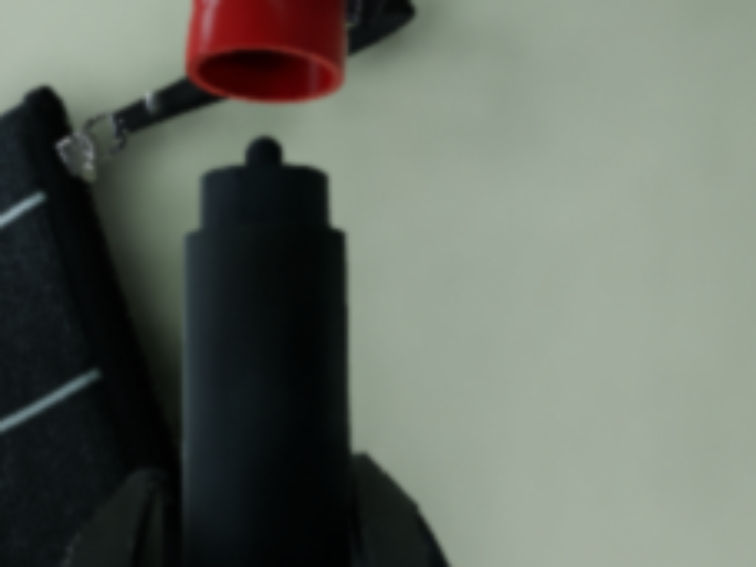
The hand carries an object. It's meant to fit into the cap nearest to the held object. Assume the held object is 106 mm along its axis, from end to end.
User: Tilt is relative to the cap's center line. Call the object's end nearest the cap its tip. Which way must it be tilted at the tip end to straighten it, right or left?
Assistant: right
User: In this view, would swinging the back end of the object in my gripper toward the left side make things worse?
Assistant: No
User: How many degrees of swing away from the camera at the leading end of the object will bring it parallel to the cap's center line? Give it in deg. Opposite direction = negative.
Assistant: 3
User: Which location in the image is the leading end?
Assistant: (263, 136)
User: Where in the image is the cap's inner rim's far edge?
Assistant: (263, 99)
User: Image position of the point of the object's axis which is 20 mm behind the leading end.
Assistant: (265, 304)
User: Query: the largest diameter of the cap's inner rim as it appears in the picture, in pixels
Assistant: 137
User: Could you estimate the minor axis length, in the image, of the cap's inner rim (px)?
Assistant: 50
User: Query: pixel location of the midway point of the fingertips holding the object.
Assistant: (269, 463)
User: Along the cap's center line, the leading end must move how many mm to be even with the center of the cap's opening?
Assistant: 8 mm
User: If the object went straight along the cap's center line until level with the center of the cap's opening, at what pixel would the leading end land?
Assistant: (267, 76)
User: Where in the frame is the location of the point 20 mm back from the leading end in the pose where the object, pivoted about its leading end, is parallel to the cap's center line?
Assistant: (252, 302)
